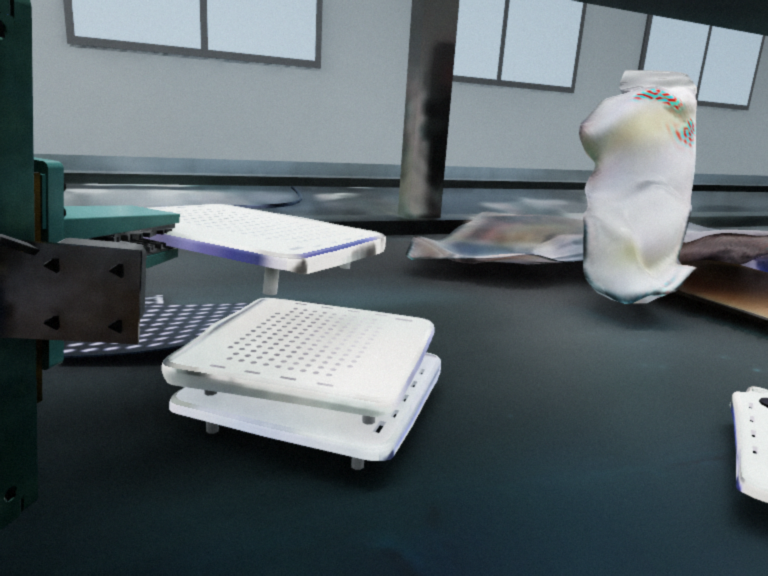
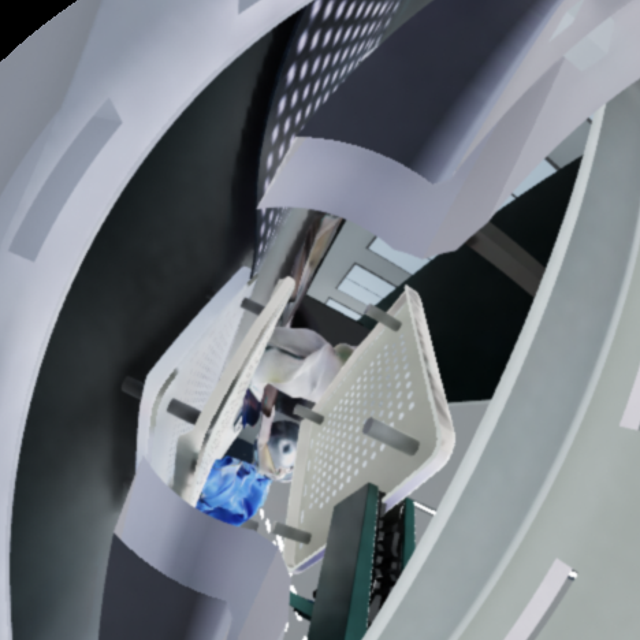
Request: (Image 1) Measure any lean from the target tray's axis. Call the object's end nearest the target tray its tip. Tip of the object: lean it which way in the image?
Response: Right

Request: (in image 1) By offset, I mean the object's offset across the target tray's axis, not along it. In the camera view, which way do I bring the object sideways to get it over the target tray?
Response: To the right

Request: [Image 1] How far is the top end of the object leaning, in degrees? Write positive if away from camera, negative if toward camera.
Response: +2°

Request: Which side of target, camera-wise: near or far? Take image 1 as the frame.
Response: Far.
